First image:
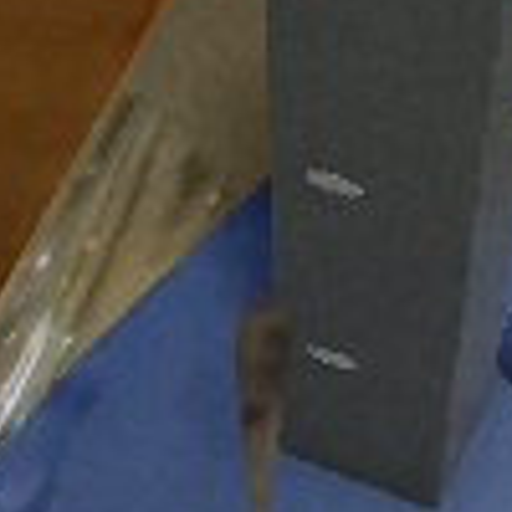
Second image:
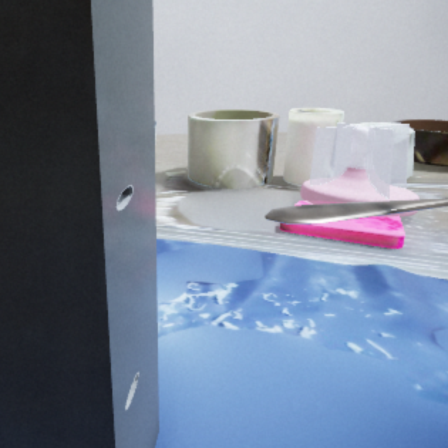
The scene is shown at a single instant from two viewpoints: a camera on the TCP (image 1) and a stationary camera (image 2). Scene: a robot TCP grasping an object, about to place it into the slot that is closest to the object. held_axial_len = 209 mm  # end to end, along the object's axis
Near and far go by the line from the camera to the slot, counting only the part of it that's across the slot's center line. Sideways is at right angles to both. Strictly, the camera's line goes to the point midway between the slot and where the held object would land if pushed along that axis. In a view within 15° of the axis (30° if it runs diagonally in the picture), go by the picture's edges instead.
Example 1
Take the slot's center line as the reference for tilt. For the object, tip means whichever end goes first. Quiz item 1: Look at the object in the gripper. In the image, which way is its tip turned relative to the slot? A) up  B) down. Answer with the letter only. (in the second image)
B
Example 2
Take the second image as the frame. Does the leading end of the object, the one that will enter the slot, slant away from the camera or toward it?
toward
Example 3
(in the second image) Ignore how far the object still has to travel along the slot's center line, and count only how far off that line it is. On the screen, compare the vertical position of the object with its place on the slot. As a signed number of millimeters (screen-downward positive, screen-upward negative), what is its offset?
+2.1 mm
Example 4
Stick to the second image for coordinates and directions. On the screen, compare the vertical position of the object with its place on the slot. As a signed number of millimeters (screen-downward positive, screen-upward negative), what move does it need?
-2.1 mm
